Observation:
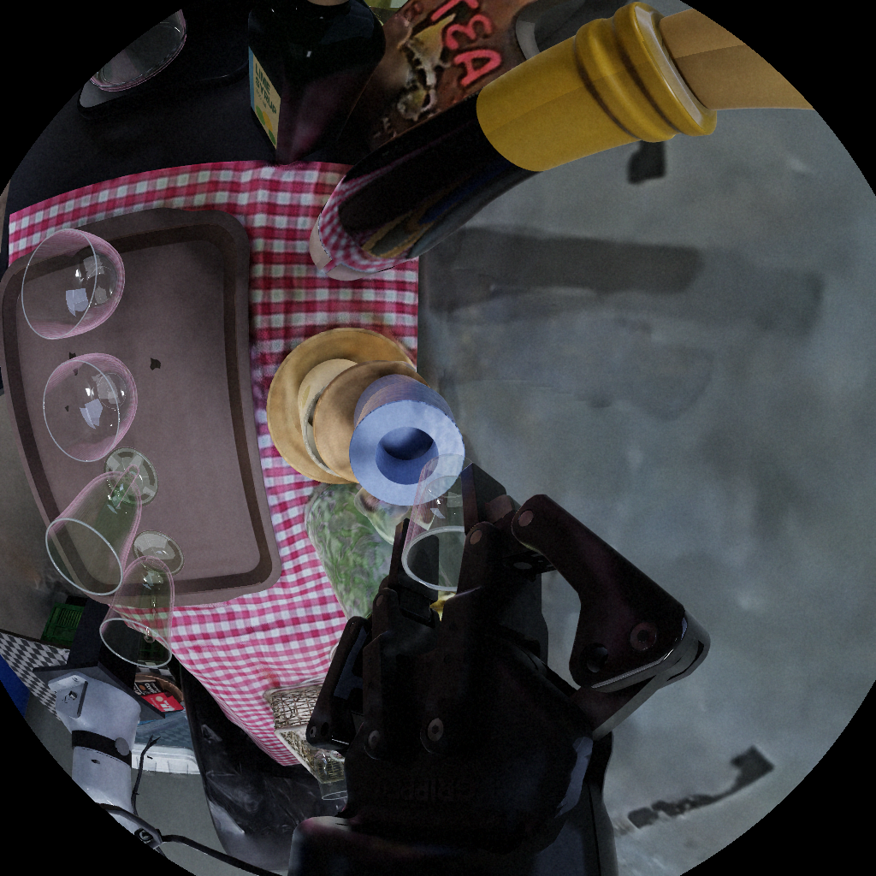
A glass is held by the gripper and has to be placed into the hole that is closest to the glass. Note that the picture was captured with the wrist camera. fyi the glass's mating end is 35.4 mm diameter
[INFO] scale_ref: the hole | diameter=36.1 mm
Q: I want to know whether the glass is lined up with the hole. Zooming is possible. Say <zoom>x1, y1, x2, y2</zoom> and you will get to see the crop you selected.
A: <zoom>310, 410, 540, 640</zoom>
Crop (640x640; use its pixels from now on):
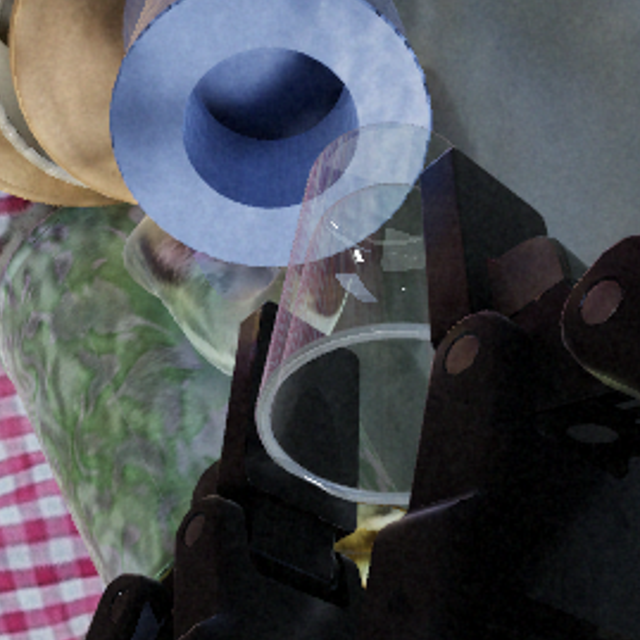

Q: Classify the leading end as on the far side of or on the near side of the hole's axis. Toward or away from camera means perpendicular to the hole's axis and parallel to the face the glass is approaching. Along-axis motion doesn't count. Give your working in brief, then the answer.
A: Leading end at [390, 187], hole at [270, 131]
Gap along the axis ≈ 24.1 mm
Pushed straight in, it lands at [376, 131]
Its miss has a component of 14.7 px to the far side
Scale that way ≈ 4.44 px/mm
Offset = 14.7 / 4.44 = 3.3 mm
=> Far side

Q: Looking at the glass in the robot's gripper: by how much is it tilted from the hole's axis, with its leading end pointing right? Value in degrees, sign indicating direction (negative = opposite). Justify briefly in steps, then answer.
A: Leading end at [390, 187]
50 mm back along its center line: [394, 394]
If it were straight, that would be at [433, 356]
The difference has a component of 41.7 px left
At about 7.16 px/mm, that's 41.7 / 7.16 = 5.8 mm
Its tail end leans asin(5.8 / 50) = 7° that way, so its leading end points right
=> 7

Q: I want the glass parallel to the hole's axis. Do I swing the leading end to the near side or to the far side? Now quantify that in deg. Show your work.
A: Leading end at [390, 187]
50 mm back along its center line: [394, 394]
If it were straight, that would be at [433, 356]
The difference has a component of 34.8 px to the far side
At about 5.38 px/mm, that's 34.8 / 5.38 = 6.5 mm
Its tail end leans asin(6.5 / 50) = 7° that way, so its leading end points to the near side
=> Far side, 7°

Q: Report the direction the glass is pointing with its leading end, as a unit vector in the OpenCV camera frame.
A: [0.01, -0.50, 0.87]

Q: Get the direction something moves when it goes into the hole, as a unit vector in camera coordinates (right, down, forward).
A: [-0.09, -0.37, 0.93]

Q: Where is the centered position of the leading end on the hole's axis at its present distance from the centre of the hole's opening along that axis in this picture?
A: [271, 187]
